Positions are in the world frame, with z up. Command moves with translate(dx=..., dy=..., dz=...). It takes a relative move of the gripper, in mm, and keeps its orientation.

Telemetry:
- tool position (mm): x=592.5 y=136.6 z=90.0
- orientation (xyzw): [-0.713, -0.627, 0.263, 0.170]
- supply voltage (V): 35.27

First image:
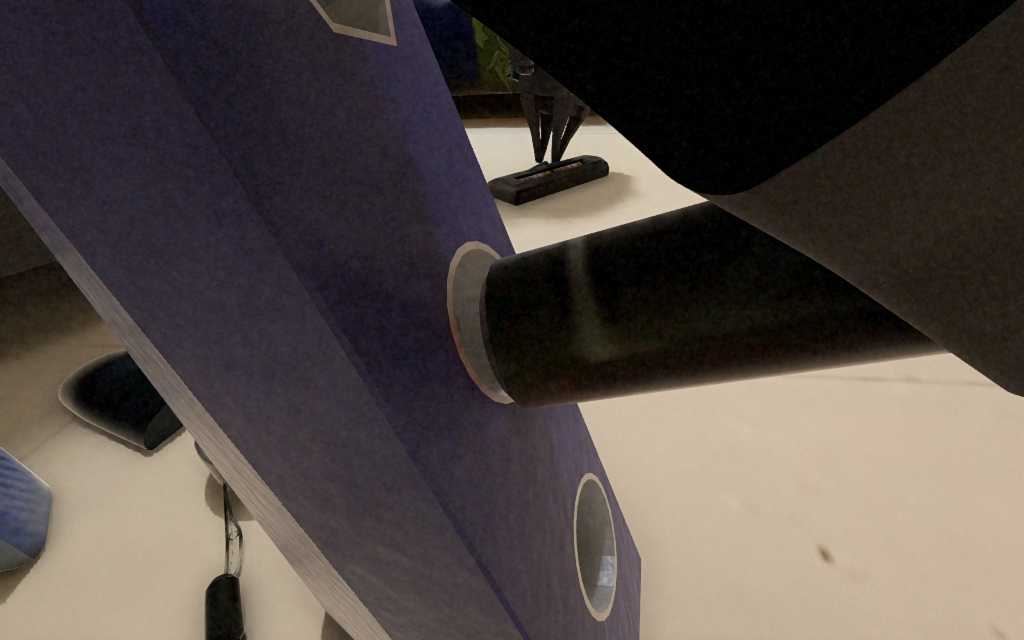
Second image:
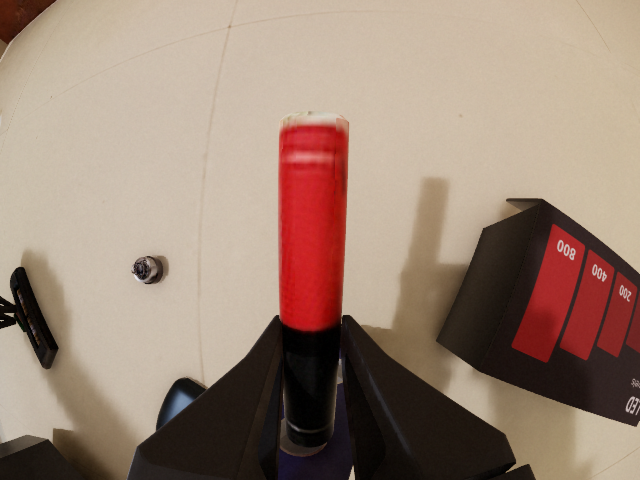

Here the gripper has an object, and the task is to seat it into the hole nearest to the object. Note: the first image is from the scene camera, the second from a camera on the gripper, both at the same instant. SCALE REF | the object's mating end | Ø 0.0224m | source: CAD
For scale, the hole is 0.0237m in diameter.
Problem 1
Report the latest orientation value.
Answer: [-0.713, -0.627, 0.263, 0.170]
